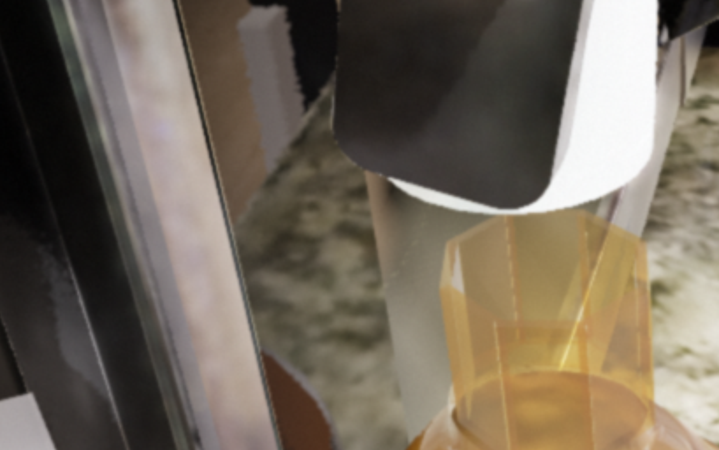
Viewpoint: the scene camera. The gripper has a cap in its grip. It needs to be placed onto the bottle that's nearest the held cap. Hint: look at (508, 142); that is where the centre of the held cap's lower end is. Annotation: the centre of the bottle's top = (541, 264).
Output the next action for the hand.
Shift the cap 2.4 mm to the right and 1.2 mm further from the camera. Then push it straight on.
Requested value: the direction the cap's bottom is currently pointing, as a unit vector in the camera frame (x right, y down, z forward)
[0.21, 0.87, 0.44]
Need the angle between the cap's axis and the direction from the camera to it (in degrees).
60 degrees
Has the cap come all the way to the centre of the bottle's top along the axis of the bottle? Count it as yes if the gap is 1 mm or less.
no
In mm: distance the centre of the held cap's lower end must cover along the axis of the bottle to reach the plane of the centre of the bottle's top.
18.6 mm
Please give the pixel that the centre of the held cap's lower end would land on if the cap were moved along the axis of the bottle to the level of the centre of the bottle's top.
(521, 271)
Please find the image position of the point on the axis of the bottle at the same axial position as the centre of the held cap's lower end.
(530, 135)
